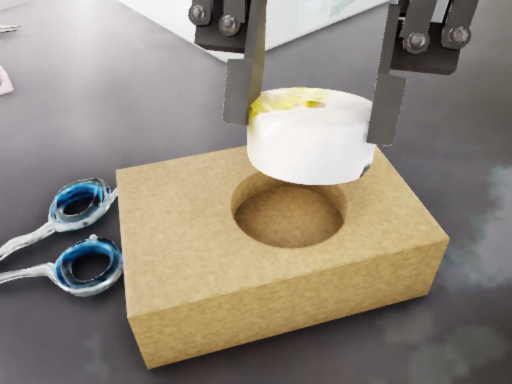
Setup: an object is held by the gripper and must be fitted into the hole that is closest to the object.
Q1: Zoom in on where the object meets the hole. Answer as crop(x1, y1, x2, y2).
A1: crop(200, 40, 440, 280)
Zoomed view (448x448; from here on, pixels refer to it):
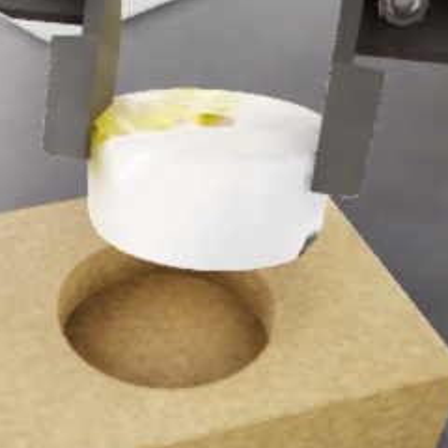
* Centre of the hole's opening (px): (165,304)
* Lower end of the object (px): (202,219)
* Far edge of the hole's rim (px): (170,235)
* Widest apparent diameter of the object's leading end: 231 px
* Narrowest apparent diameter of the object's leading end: 92 px
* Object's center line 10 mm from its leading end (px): (207,165)
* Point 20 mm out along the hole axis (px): (168,223)
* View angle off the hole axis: 46 deg
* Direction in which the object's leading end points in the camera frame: [-0.03, 0.88, 0.47]
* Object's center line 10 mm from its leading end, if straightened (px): (205,172)
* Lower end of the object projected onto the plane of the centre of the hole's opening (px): (196,298)
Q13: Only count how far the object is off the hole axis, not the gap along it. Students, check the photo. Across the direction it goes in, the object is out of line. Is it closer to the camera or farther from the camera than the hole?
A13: Farther
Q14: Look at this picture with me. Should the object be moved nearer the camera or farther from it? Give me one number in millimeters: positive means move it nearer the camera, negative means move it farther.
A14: +2.3 mm
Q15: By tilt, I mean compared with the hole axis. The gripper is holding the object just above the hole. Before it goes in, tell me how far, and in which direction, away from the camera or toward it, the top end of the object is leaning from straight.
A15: 15 degrees, away from the camera
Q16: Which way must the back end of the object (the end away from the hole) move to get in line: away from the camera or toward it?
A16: Toward it
